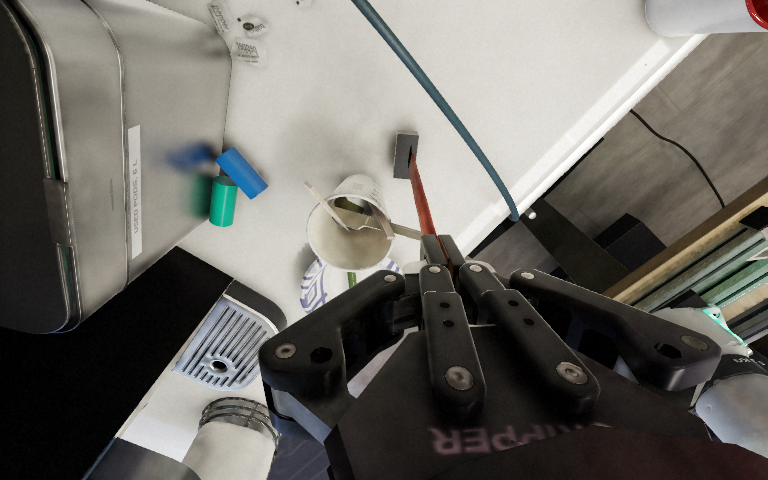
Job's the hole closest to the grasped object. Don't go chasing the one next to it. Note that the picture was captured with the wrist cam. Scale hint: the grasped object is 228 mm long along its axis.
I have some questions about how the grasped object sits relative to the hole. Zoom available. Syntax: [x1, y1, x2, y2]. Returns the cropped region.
[360, 110, 460, 210]
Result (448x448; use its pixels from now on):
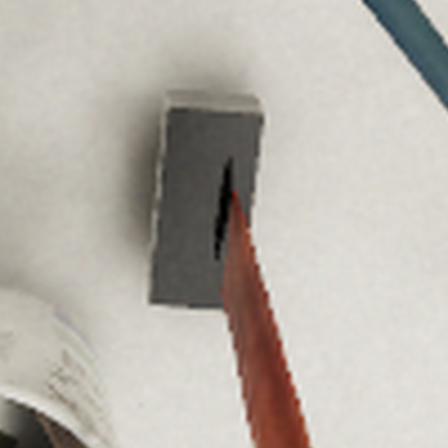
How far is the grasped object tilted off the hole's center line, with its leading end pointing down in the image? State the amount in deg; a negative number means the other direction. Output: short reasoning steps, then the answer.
Leading end at (228, 241)
50 mm back along its center line: (243, 299)
If it were straight, that would be at (240, 301)
The difference has a component of 1.9 px up in the image
At about 4.59 px/mm, that's 1.9 / 4.59 = 0.4 mm
Its back end leans asin(0.4 / 50) = 0° that way
=> 0
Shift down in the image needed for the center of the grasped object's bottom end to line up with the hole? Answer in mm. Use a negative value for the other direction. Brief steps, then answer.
Leading end at (228, 241), hole at (223, 211)
Gap along the axis ≈ 24.4 mm
Pushed straight in, it lands at (223, 217)
Its miss has a component of 6.2 px down in the image
Scale that way ≈ 3.88 px/mm
Offset = 6.2 / 3.88 = 1.6 mm
=> -1.6
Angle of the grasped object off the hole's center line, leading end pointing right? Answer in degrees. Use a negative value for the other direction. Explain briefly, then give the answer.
Leading end at (228, 241)
50 mm back along its center line: (243, 299)
If it were straight, that would be at (240, 301)
The difference has a component of 2.2 px right
At about 4.7 px/mm, that's 2.2 / 4.7 = 0.5 mm
Its back end leans asin(0.5 / 50) = 1° that way, so its leading end points left
=> -1
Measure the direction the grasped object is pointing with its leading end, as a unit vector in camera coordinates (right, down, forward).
[0.01, -0.46, 0.89]
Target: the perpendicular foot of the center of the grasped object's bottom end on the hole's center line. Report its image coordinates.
(228, 234)
